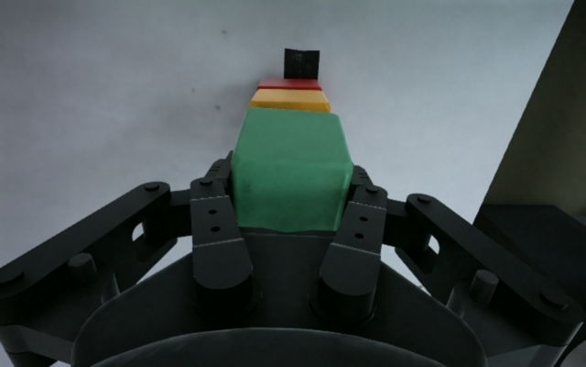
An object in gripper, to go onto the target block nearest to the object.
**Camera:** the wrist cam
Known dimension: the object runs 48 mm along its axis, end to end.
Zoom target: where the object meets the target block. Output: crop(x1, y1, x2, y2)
crop(200, 70, 370, 240)
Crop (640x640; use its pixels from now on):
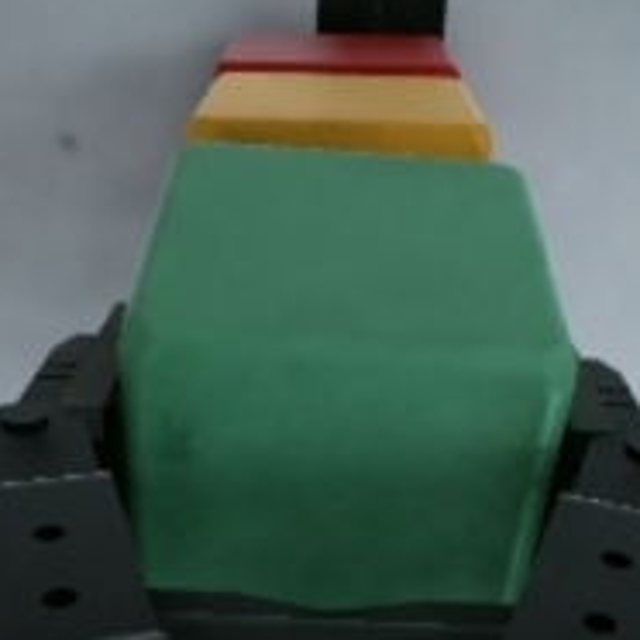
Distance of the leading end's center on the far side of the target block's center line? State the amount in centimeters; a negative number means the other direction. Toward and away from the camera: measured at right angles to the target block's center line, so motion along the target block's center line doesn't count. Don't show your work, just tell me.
-0.20
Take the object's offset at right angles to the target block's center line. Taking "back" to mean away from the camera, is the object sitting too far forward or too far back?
too far forward
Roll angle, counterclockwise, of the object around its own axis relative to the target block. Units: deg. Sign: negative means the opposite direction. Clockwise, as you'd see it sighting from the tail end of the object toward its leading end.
-2.8
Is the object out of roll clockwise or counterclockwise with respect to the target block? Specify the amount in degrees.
Clockwise, 2.8 deg
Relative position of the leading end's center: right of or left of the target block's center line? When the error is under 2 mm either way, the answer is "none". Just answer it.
none
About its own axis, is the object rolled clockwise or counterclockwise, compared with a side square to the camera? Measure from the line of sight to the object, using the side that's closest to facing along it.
Clockwise
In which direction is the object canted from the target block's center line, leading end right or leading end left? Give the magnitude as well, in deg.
Right, 0.3 deg
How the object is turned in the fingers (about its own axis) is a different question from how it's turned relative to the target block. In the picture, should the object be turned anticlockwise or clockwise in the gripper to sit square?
anticlockwise
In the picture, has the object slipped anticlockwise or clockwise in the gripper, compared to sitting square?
clockwise
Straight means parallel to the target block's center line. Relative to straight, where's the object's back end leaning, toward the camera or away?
It's leaning away from the camera.
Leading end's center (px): (340, 298)
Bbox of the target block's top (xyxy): [185, 121, 493, 406]
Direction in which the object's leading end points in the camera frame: [0.00, -0.62, 0.78]
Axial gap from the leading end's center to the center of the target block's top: 1.76 cm
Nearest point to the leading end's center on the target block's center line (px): (335, 311)
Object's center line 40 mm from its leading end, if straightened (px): (339, 417)
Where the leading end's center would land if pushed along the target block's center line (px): (340, 261)
